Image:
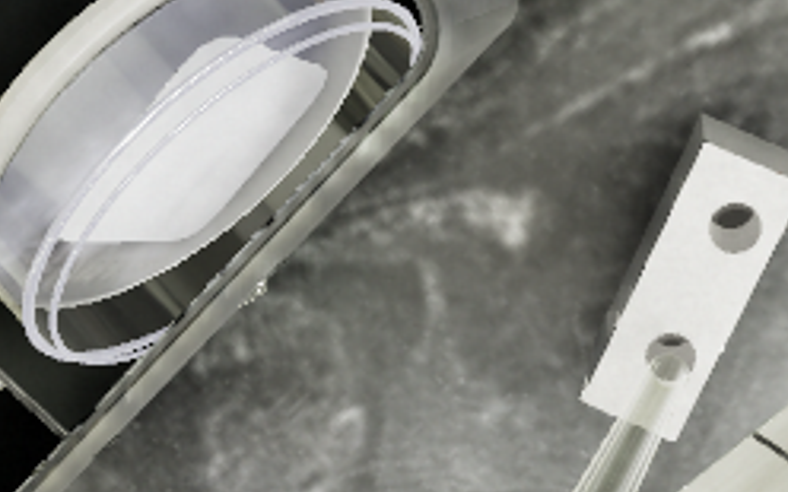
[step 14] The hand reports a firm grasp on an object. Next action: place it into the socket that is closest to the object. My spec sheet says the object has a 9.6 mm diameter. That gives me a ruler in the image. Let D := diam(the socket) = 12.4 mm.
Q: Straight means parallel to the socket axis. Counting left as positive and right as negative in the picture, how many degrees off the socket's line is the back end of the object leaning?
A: 7.4°
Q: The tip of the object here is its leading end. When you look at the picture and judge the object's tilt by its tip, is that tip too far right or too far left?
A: The tip is too far right.
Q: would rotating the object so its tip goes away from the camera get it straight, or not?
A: no
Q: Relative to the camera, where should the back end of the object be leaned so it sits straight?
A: Away from the camera
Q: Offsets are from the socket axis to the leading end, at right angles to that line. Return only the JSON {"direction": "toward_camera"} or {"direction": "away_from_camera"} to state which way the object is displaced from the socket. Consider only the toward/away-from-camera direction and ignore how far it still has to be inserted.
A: {"direction": "away_from_camera"}
